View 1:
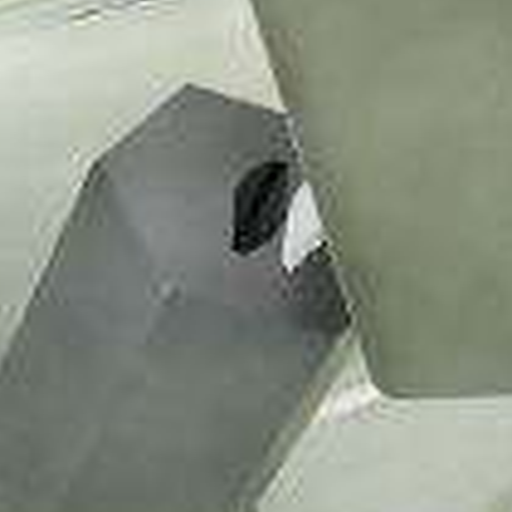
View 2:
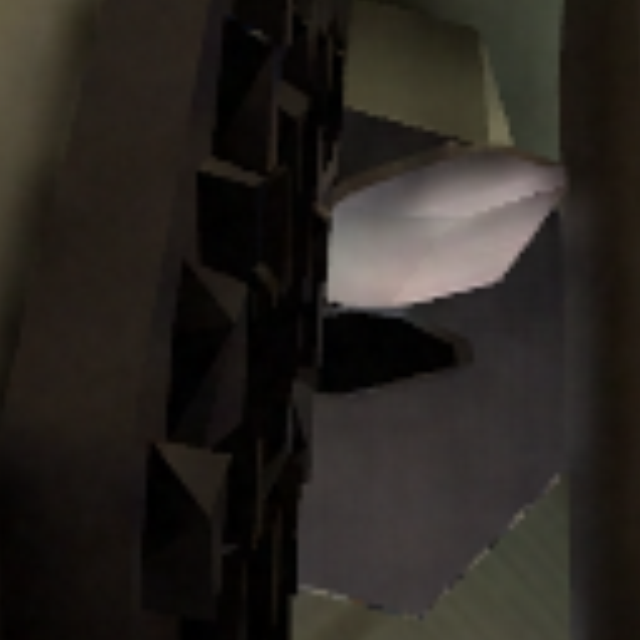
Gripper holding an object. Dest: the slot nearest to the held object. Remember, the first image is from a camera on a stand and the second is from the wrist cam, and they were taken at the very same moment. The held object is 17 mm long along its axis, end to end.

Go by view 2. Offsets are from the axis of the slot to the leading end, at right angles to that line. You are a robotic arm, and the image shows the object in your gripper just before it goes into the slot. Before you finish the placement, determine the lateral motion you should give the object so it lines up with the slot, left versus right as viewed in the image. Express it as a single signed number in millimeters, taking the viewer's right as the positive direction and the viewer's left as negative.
-1.2 mm

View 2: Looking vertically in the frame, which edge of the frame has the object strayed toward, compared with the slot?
The top edge

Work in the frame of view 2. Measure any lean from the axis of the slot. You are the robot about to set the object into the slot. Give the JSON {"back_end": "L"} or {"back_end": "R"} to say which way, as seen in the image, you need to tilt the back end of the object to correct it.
{"back_end": "L"}

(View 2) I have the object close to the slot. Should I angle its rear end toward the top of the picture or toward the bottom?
Bottom
